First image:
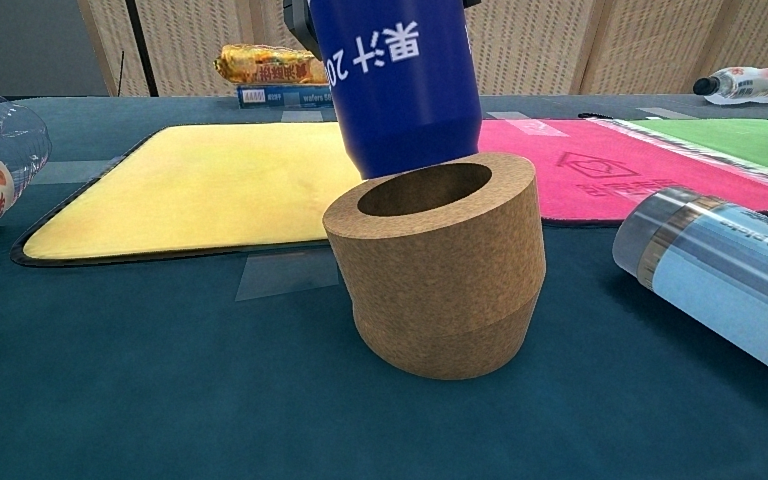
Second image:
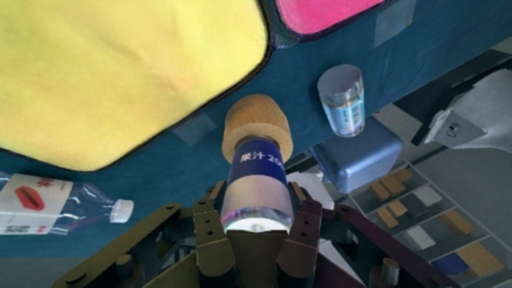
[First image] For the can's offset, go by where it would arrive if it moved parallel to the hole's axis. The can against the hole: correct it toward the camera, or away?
toward the camera
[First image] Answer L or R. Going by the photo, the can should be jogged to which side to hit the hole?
L
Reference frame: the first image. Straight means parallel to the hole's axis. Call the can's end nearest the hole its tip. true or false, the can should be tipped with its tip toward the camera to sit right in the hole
false
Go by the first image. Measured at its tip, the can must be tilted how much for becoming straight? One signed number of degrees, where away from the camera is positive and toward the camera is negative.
+12.5°
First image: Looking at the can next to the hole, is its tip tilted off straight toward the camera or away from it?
Its tip is tilted off toward the camera.
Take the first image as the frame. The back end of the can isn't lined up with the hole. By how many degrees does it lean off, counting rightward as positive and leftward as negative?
+1.8°
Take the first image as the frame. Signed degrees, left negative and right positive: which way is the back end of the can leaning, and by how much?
+1.8°
